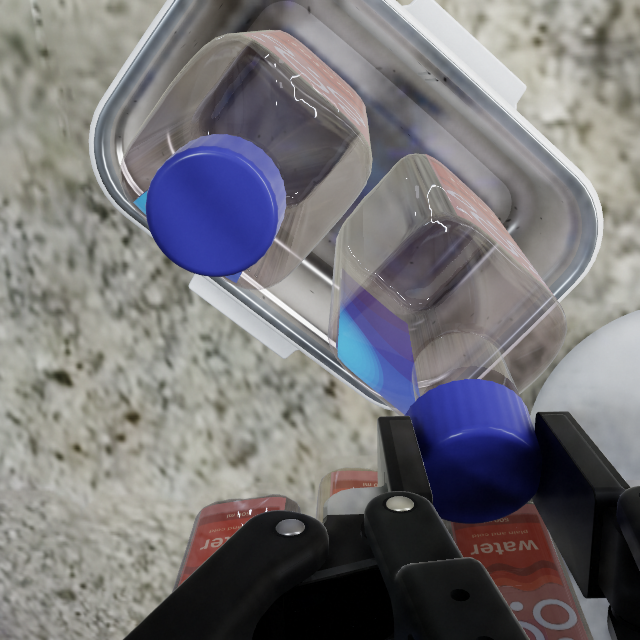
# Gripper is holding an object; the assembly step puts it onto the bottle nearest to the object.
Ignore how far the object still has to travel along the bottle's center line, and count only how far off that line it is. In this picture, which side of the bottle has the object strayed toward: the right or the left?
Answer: It has strayed toward the left.
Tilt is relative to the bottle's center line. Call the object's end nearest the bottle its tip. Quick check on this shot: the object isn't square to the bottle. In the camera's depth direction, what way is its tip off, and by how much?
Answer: Toward the camera, 12°
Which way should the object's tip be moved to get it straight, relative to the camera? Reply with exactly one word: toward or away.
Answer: away
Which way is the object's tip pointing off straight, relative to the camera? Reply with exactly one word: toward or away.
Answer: toward
